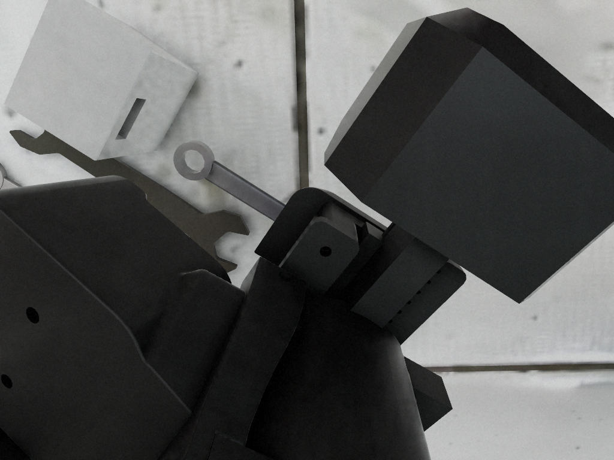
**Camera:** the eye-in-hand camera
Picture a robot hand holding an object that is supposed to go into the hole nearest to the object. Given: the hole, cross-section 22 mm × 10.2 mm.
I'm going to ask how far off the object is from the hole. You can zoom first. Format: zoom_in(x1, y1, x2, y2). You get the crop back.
zoom_in(0, 0, 290, 290)
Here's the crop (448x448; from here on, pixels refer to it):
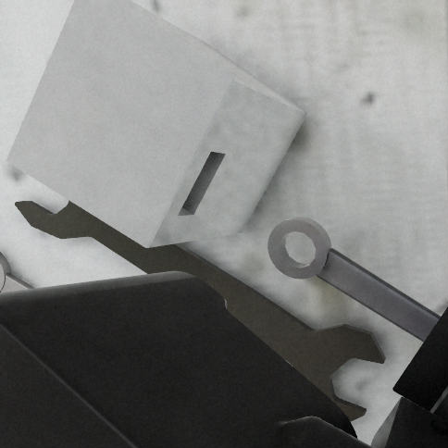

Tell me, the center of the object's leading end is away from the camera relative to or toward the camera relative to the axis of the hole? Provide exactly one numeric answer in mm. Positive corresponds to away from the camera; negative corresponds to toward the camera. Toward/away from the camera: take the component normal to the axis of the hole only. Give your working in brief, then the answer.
Leading end at (273, 231), hole at (202, 184)
Gap along the axis ≈ 26.7 mm
Pushed straight in, it lands at (193, 179)
Its miss has a component of 10.2 px toward the camera
Scale that way ≈ 1.4 px/mm
Offset = 10.2 / 1.4 = 7.3 mm
Final answer: -7.3

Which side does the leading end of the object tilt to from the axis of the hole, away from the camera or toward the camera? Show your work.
If it were straight, the object would be seen about 76° from end-on
It's seen about 79° from end-on
Its tail end leans 79 - 76 = 3° away from the camera, so its leading end points toward the camera
Final answer: toward

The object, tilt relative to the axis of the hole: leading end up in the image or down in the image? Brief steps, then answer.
Leading end at (273, 231)
50 mm back along its center line: (417, 319)
If it were straight, that would be at (415, 323)
The difference has a component of 5.3 px up in the image
At about 3.2 px/mm, that's 5.3 / 3.2 = 1.7 mm
Its tail end leans asin(1.7 / 50) = 2° that way, so its leading end points down in the image
Final answer: down
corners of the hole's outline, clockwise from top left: (211, 151), (225, 153), (193, 214), (177, 215)
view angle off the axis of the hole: 69°
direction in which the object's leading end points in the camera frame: [-0.84, -0.51, -0.20]
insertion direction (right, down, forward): [-0.83, -0.54, -0.15]
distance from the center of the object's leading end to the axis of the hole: 7.3 mm
